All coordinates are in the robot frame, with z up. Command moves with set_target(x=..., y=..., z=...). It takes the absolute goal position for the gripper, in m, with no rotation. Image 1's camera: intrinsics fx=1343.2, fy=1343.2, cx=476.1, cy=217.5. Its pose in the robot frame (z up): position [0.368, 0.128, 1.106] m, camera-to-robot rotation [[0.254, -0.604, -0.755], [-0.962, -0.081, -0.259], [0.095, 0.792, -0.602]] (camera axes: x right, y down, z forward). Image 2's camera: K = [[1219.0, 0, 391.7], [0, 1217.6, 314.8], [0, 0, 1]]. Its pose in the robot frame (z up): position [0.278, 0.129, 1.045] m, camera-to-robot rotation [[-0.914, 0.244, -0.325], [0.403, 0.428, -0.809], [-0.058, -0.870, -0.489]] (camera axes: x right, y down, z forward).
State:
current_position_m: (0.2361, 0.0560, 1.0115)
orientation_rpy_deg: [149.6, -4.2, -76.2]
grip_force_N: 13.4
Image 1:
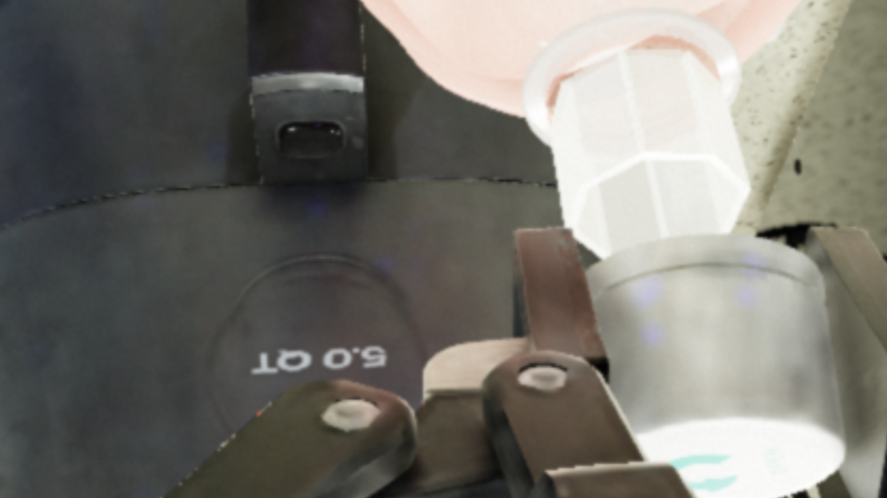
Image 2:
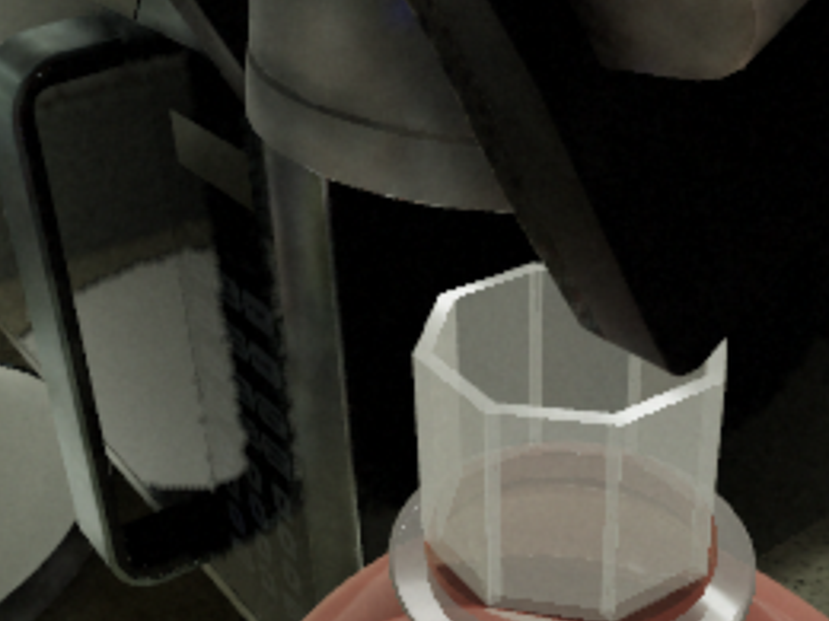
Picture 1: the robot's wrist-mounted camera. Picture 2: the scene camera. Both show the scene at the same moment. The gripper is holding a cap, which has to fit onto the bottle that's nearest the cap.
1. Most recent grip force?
13.4 N

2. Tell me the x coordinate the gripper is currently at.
0.2361

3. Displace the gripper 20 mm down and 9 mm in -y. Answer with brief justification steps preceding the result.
Now at (0.2361, 0.0560, 1.0115)
Move by (0.0000, -0.0090, -0.0200)
x: 0.2361 + 0.0000 = 0.2361
y: 0.0560 - 0.0090 = 0.0470
z: 1.0115 - 0.0200 = 0.9915
Final answer: set_target(x=0.2361, y=0.0470, z=0.9915)

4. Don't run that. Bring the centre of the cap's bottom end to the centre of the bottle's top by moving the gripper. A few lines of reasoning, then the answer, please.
Now at (0.2361, 0.0560, 1.0115)
Move by (-0.0099, -0.0028, -0.0212)
x: 0.2361 - 0.0099 = 0.2262
y: 0.0560 - 0.0028 = 0.0532
z: 1.0115 - 0.0212 = 0.9903
Final answer: set_target(x=0.2262, y=0.0532, z=0.9903)
